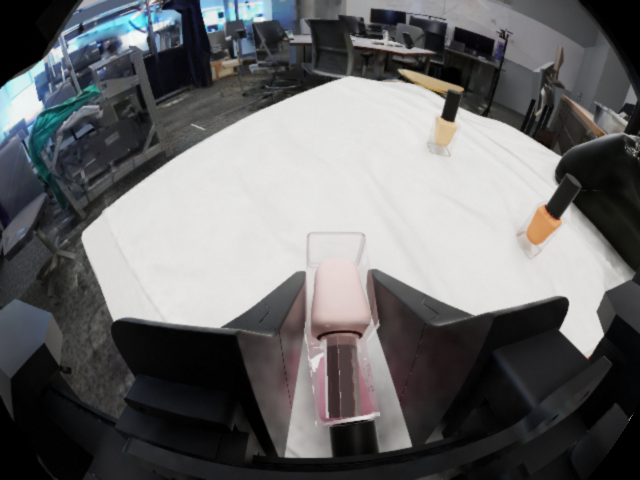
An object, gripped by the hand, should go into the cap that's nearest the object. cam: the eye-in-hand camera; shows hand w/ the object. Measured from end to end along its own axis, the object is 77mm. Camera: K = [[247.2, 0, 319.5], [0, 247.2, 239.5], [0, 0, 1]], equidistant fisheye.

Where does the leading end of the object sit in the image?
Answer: (343,417)
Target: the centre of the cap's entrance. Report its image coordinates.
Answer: (351,422)
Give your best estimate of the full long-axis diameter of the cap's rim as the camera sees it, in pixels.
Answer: 40
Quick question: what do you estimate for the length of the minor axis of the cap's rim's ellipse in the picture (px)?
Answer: 2
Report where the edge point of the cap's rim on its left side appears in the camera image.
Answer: (331,425)
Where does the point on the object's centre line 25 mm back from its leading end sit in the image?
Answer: (340,354)
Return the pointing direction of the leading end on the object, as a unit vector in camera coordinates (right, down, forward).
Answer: [0.02, 0.77, -0.63]
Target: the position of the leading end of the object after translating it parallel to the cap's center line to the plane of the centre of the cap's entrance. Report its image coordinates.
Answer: (344,423)
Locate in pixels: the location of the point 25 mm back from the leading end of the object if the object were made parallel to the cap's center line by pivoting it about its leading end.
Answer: (335,354)
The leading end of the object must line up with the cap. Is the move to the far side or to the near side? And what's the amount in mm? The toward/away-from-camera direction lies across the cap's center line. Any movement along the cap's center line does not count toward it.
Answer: Hard to tell from this view: somewhere between 5.0 mm to the near side and 19.0 mm to the far side. A closer look or another angle would help.
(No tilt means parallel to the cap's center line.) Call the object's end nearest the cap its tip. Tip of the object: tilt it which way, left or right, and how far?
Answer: 5.2° to the right
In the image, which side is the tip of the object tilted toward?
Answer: Left
